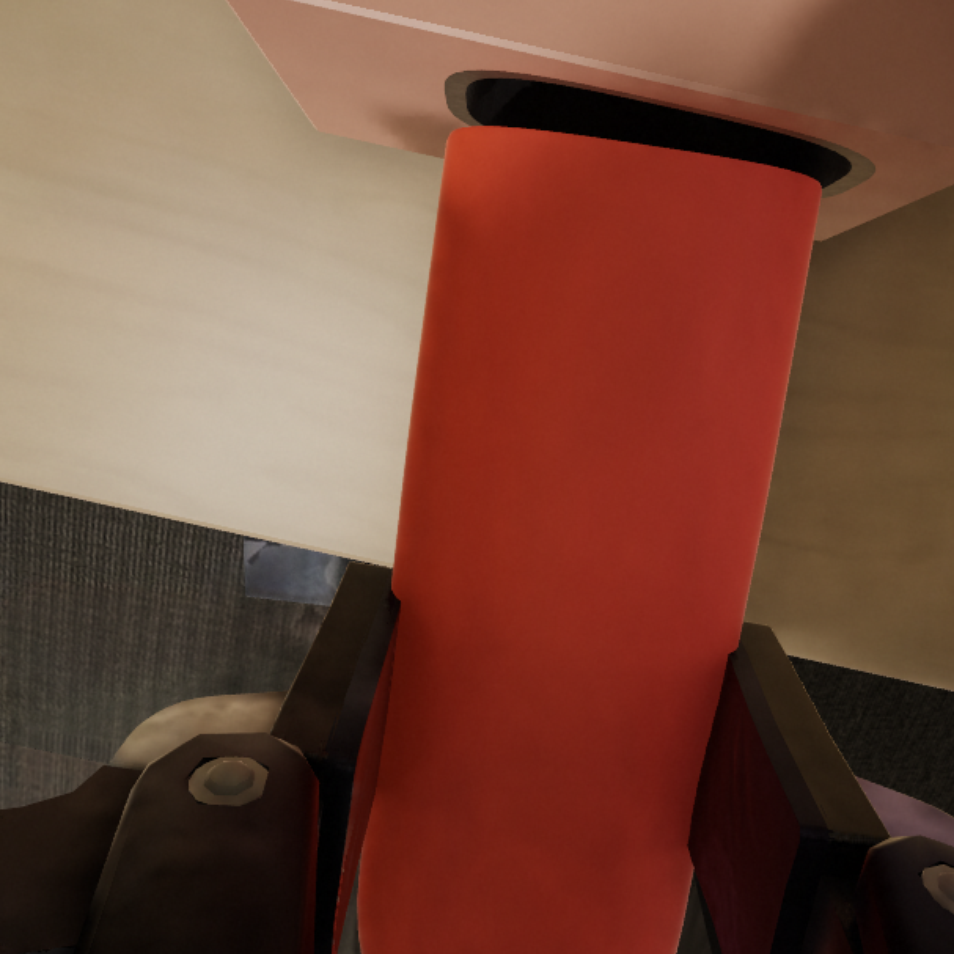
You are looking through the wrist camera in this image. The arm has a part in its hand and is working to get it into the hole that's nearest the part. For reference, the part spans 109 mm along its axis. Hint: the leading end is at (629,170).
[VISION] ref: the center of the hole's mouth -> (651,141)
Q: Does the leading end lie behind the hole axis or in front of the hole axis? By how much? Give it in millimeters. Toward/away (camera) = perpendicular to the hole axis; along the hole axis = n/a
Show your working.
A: Leading end at (629,170), hole at (651,141)
Gap along the axis ≈ 4.7 mm
Pushed straight in, it lands at (639,127)
Its miss has a component of 11.7 px toward the viewer
Scale that way ≈ 3.01 px/mm
Offset = 11.7 / 3.01 = 3.9 mm
Answer: 3.9 mm in front

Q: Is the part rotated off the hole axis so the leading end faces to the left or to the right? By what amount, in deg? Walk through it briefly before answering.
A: Leading end at (629,170)
50 mm back along its center line: (562,608)
If it were straight, that would be at (534,604)
The difference has a component of 28.4 px to the right
At about 8.66 px/mm, that's 28.4 / 8.66 = 3.3 mm
Its rear end leans asin(3.3 / 50) = 4° that way, so its leading end points to the left
Answer: 4 degrees left

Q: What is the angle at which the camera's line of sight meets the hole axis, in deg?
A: 72

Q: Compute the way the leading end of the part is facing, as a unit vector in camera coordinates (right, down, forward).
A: [0.14, -0.99, -0.09]
